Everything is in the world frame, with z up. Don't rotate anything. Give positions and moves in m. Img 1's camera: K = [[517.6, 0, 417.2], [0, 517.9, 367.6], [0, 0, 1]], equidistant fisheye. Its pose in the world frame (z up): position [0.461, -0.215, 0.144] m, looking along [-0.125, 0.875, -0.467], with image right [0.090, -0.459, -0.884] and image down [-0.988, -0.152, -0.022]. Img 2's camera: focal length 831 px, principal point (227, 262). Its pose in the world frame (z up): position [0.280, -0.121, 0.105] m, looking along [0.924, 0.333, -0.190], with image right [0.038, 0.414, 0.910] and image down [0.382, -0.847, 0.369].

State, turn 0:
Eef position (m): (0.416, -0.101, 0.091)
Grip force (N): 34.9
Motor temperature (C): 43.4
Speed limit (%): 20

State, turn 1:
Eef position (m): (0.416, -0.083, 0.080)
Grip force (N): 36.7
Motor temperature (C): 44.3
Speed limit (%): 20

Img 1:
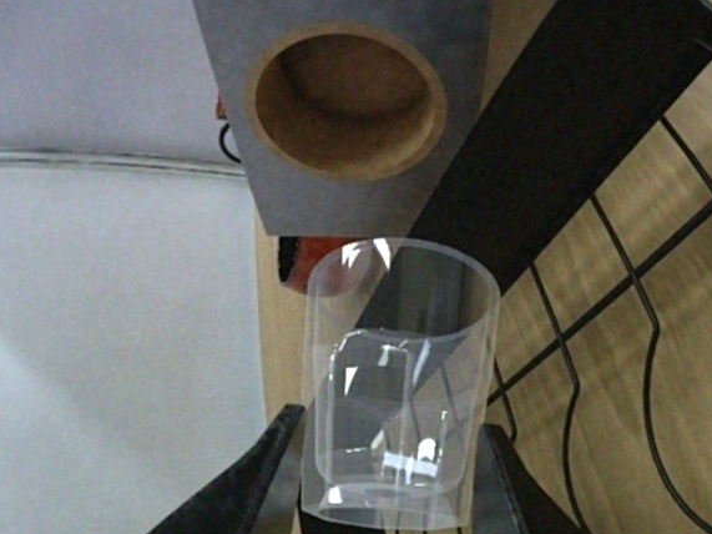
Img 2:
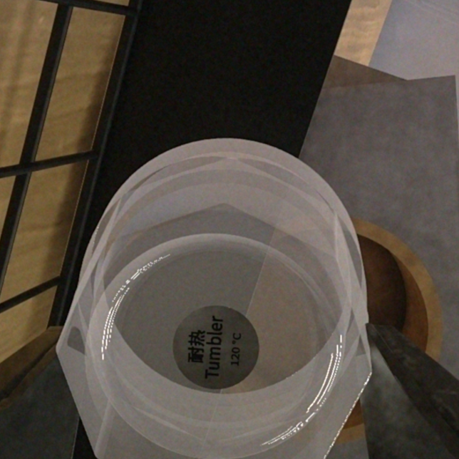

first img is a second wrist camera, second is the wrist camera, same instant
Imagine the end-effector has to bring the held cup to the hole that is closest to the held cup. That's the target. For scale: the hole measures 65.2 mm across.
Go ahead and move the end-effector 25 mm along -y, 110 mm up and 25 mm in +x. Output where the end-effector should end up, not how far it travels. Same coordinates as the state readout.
(0.441, -0.108, 0.190)

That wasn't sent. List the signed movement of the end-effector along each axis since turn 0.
(0.000, 0.018, -0.011)

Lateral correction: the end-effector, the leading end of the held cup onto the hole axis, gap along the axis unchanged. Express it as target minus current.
(0.016, -0.011, 0.036)
